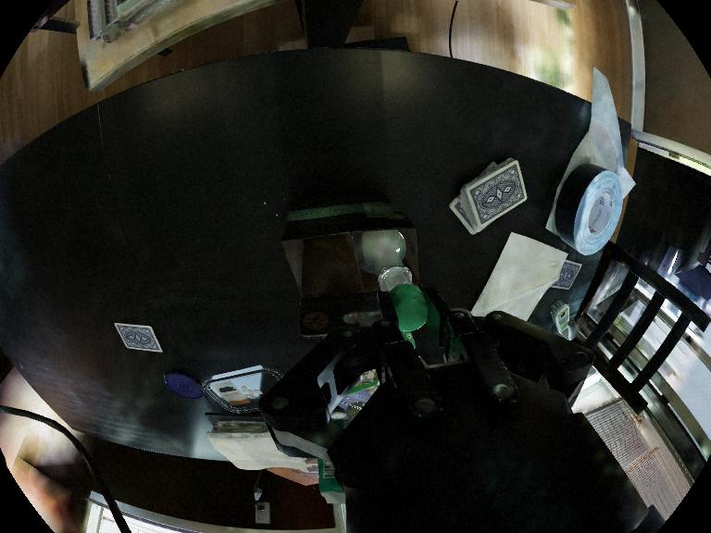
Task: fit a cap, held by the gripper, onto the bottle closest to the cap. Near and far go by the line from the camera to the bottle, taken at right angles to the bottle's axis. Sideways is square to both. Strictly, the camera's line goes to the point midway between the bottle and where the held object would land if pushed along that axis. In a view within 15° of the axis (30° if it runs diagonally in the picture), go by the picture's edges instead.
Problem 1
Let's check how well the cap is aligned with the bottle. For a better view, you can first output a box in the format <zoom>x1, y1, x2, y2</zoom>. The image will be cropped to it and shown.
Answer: <zoom>340, 230, 440, 330</zoom>
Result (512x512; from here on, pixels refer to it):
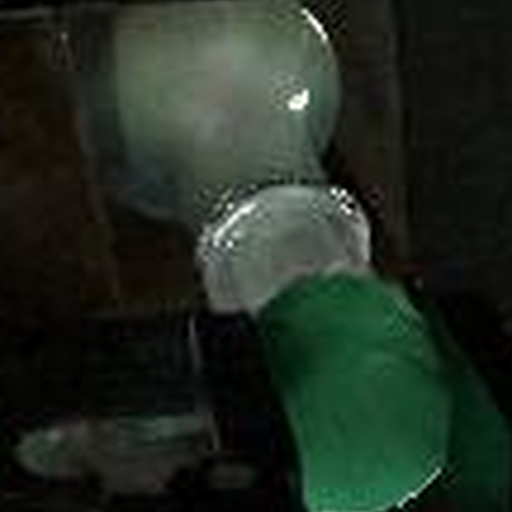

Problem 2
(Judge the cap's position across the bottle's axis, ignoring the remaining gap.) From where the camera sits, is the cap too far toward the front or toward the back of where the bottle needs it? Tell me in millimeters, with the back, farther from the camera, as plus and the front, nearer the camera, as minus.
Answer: -4 mm

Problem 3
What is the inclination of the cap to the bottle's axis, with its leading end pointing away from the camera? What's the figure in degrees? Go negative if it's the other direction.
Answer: +7.1

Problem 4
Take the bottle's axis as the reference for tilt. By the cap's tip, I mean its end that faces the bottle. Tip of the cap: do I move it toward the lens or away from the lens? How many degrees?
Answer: Toward the lens, 7.1°
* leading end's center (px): [331, 358]
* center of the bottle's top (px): [314, 323]
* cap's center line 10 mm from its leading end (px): [346, 401]
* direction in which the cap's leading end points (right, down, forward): [-0.03, -0.43, 0.90]
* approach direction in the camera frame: [-0.14, -0.50, 0.85]
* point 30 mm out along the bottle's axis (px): [381, 466]
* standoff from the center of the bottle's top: 13 mm
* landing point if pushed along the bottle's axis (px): [305, 302]
